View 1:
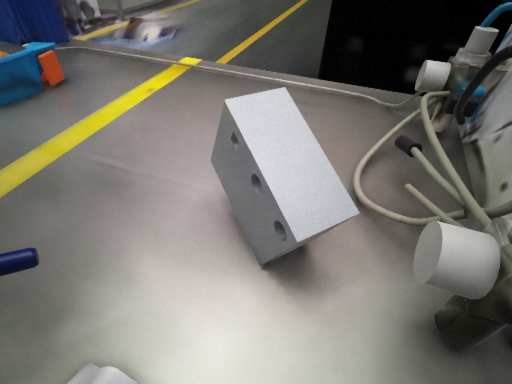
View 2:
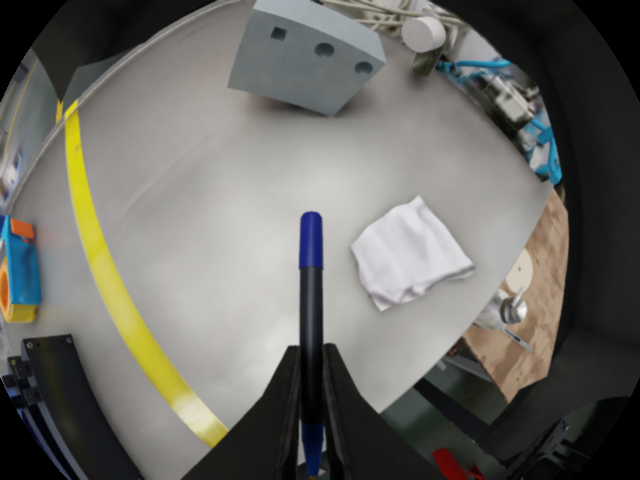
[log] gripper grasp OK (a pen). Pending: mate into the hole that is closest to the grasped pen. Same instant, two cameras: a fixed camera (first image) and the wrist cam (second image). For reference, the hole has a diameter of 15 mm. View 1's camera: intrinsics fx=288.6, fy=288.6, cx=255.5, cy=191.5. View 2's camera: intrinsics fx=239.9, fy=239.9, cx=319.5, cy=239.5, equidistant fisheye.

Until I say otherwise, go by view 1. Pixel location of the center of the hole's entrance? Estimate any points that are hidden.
(256, 184)
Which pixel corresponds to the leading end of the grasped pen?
(37, 256)
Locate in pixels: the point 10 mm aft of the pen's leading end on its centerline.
(13, 261)
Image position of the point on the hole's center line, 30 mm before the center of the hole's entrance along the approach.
(217, 197)
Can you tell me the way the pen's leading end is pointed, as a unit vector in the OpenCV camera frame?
[0.84, -0.18, 0.52]
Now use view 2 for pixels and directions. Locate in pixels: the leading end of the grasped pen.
(311, 215)
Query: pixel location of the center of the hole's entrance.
(324, 50)
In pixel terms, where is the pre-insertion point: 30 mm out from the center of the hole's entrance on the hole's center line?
(324, 72)
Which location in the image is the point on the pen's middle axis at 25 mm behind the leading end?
(311, 263)
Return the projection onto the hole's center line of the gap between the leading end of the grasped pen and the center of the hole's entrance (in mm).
133.6
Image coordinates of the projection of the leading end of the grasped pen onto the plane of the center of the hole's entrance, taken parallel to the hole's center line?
(315, 53)
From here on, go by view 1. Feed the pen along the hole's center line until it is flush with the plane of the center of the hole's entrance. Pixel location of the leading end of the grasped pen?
(251, 182)
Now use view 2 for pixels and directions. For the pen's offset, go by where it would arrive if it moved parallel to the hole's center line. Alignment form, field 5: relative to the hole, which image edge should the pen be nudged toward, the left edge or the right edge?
Right edge
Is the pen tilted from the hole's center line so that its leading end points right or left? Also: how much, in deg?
1° left
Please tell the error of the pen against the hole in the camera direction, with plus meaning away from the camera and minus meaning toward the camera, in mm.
+3.3 mm
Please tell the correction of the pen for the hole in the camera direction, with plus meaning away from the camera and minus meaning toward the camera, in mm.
-3.3 mm
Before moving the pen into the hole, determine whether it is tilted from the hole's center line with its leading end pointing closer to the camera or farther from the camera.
farther
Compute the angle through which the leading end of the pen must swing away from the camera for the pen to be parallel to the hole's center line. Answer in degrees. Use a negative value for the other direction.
-11
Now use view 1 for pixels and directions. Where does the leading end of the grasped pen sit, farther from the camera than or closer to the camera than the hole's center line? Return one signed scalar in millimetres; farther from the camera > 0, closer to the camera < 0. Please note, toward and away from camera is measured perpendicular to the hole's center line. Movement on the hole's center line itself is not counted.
7.0
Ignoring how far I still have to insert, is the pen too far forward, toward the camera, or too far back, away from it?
It's too far back.
